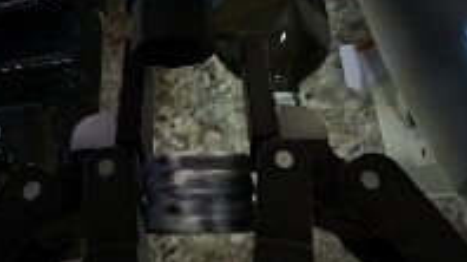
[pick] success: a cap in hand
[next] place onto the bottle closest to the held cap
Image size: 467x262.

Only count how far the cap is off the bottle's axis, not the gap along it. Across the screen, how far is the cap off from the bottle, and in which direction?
5.4 mm to the right
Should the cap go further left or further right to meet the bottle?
left
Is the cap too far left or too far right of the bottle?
right
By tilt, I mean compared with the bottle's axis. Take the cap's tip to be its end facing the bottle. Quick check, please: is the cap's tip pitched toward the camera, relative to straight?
Yes
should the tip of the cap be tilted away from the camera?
yes
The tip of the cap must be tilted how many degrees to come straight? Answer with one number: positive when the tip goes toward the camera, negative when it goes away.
-4°
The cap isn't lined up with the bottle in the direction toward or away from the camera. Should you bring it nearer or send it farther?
Nearer
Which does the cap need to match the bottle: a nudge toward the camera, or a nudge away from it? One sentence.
It needs a nudge toward the camera.
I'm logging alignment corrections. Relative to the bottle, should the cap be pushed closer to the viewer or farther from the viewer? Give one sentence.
It should be pushed closer to the viewer.
